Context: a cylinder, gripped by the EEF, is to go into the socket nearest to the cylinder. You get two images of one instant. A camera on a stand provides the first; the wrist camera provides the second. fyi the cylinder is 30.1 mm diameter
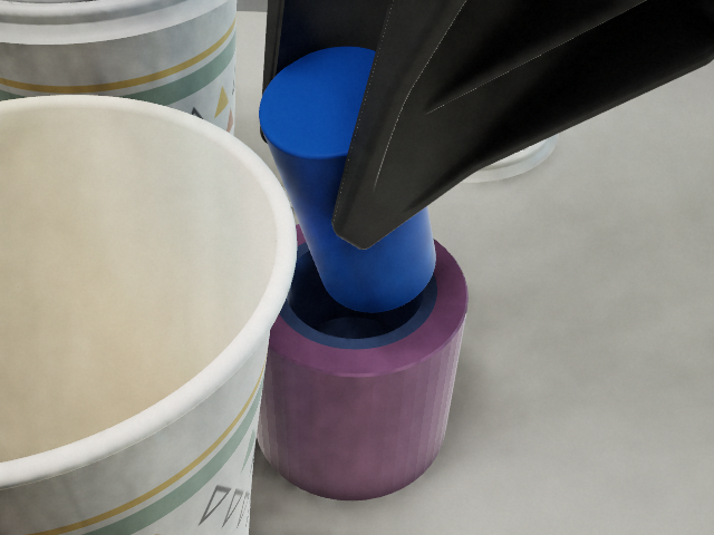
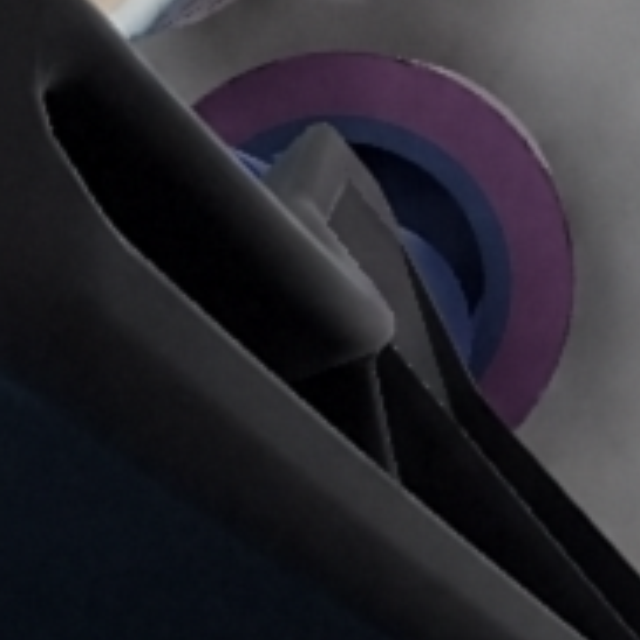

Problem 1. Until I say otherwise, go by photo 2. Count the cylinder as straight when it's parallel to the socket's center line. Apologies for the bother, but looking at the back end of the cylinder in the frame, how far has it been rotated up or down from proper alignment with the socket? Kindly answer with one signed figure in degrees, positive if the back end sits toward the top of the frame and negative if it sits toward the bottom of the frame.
+13°
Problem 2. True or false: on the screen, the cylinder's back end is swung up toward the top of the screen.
True
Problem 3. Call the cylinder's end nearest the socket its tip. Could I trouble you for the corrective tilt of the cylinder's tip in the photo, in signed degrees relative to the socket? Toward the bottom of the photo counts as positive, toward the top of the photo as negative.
-13°
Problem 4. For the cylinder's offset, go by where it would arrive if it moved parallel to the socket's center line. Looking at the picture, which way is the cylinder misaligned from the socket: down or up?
Down
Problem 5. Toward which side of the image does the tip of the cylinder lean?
Right
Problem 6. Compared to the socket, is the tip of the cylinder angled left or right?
Right.
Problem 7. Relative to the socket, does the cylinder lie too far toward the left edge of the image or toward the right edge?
It lies too far toward the right edge.
